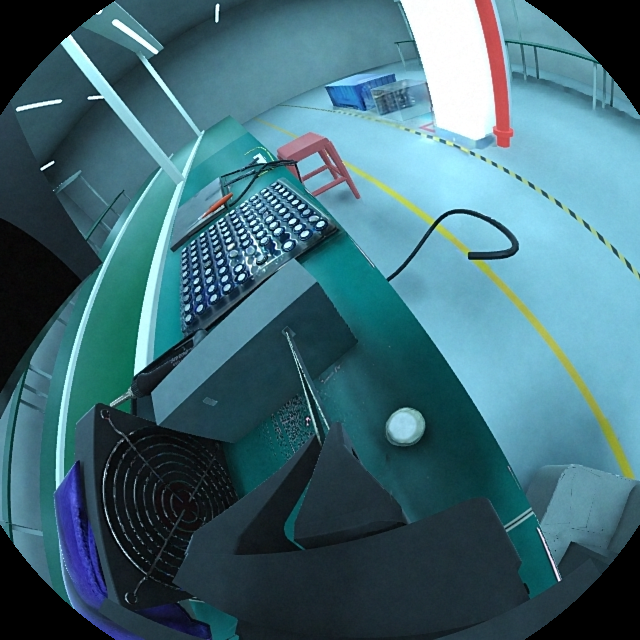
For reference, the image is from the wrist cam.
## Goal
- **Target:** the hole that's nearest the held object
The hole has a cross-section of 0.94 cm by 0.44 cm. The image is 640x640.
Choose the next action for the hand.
Swing the held object's tail end 13° to the right and 11° nearer to the camera, pivoting on its leading end. Shift the held object 5.0 mm further from the camera. Then push it straight in.

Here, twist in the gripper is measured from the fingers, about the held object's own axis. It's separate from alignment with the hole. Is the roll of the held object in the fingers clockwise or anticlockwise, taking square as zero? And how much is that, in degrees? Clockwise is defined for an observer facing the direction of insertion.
Can't tell exactly from this view: probably between 14° clockwise and 18° anticlockwise. A closer look or another angle would help.

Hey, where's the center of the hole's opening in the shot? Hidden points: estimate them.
(288, 333)

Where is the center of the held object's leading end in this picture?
(288, 334)

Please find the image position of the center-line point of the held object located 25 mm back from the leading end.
(303, 374)

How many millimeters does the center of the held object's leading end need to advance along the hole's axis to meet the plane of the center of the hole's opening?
4.9 mm

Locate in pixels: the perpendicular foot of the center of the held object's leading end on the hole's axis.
(292, 338)

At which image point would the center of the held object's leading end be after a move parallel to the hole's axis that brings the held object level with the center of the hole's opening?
(284, 328)

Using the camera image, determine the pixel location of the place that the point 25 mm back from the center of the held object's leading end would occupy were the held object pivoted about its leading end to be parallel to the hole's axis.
(311, 365)
